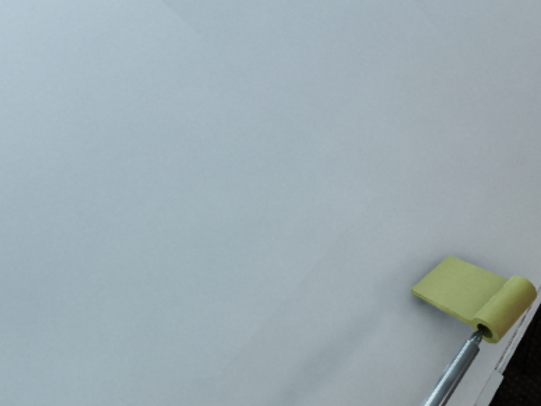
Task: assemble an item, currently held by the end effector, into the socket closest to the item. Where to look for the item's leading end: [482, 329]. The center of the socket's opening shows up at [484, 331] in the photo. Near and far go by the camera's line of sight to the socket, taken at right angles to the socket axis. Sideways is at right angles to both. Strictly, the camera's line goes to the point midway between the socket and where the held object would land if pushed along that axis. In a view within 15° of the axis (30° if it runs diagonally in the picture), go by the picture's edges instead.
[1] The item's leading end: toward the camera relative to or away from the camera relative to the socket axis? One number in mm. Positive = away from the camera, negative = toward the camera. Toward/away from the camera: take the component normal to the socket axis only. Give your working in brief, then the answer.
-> Leading end at [482, 329], socket at [484, 331]
Gap along the axis ≈ 0.2 mm
Pushed straight in, it lands at [482, 328]
Its miss has a component of 0.1 px toward the camera
Scale that way ≈ 0.9 px/mm
Offset = 0.1 / 0.9 = 0.1 mm
Final answer: -0.1
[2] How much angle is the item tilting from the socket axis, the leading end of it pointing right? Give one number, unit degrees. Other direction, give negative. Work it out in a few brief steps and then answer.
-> Leading end at [482, 329]
30 mm back along its center line: [452, 375]
If it were straight, that would be at [444, 370]
The difference has a component of 9.3 px right
At about 2.1 px/mm, that's 9.3 / 2.1 = 4.4 mm
Its back end leans asin(4.4 / 30) = 8° that way, so its leading end points left
Final answer: -8
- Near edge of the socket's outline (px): [487, 327]
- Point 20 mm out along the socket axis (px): [460, 357]
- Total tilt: 9°
